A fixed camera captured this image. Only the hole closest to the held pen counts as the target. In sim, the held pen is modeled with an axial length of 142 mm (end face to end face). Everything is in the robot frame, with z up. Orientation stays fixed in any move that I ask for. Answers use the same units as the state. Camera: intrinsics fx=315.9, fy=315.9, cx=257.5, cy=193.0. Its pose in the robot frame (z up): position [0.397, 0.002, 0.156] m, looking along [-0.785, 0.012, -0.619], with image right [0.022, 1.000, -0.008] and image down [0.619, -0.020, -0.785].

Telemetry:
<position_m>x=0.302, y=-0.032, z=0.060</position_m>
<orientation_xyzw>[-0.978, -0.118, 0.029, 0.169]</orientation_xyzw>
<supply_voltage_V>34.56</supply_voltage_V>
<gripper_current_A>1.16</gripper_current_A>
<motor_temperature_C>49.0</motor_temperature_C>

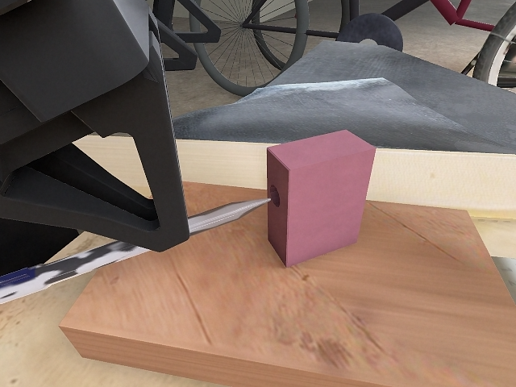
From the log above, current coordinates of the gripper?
x=0.302, y=-0.032, z=0.060
